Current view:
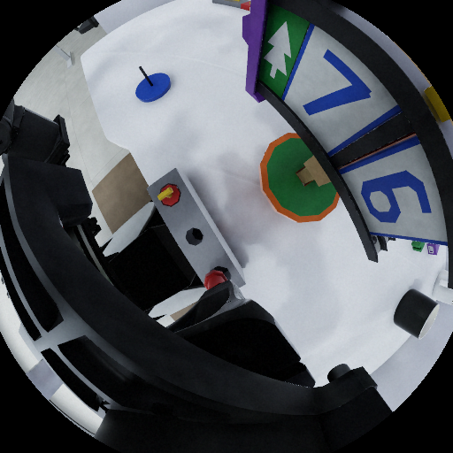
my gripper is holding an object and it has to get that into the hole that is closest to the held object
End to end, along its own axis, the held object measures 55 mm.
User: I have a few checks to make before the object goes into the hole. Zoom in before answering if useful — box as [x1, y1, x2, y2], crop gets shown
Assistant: [170, 220, 270, 320]
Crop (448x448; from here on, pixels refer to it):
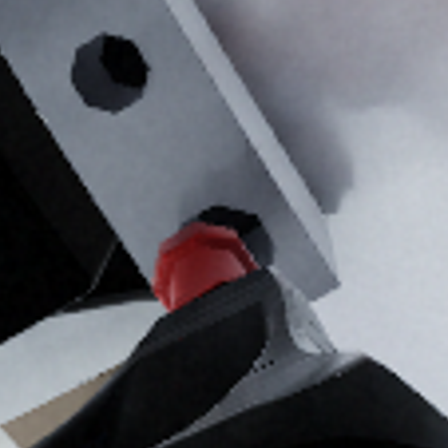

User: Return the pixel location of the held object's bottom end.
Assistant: (202, 269)

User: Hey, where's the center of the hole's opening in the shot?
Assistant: (223, 254)

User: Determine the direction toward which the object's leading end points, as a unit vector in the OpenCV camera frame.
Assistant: [-0.18, 0.03, 0.98]

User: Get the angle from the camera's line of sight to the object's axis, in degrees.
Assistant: 18°

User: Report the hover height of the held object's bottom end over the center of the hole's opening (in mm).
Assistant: 13.9 mm

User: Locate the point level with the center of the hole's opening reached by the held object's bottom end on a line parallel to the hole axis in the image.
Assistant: (207, 244)

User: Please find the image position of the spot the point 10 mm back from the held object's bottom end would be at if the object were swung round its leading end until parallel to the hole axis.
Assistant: (198, 290)

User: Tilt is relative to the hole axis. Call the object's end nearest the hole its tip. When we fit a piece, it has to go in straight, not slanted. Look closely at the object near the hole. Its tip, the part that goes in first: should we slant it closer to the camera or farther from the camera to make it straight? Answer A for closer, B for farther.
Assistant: A

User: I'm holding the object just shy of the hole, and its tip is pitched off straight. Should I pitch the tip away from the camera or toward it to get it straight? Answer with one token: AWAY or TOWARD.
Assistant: TOWARD

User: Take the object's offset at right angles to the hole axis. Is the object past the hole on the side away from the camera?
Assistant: No

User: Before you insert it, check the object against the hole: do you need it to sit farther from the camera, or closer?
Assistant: Farther

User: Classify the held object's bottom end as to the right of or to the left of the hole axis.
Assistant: Left

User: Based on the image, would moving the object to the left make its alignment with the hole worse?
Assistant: Yes
